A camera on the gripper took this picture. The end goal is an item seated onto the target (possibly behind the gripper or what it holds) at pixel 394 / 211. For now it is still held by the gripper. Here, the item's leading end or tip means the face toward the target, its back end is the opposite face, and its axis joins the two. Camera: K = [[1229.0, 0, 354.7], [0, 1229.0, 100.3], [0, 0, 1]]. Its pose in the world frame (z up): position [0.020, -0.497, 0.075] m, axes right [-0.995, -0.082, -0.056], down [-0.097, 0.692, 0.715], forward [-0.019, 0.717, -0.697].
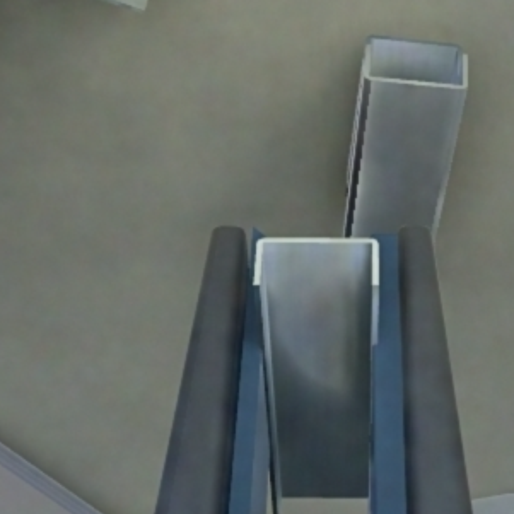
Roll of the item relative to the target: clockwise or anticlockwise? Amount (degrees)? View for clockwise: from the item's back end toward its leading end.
anticlockwise, 5°
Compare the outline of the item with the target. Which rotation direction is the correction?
Clockwise
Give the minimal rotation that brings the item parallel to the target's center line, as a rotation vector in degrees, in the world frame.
[-4, 3, 0]
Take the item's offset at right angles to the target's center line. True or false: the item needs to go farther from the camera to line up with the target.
True
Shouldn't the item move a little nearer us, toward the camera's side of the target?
No
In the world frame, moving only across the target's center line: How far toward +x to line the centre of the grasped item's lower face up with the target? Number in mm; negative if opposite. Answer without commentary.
-8
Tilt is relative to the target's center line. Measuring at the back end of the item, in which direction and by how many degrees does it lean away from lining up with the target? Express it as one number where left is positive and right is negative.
-3°
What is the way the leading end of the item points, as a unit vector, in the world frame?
[0.05, 0.07, -1.00]
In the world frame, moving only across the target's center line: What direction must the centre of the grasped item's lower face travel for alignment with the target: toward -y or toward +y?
+y
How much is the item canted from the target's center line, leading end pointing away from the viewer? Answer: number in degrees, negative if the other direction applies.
4
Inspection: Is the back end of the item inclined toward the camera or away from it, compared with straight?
The back end is inclined 4° toward the camera.
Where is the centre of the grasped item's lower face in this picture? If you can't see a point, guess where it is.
(321, 380)
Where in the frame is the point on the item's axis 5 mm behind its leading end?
(320, 417)
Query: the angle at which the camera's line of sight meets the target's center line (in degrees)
51°
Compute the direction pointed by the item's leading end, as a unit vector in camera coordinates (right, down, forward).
[0.00, -0.67, 0.74]
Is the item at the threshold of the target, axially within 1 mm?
no
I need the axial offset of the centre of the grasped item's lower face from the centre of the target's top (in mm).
28 mm
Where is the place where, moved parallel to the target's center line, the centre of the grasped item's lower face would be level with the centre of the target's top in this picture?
(337, 200)
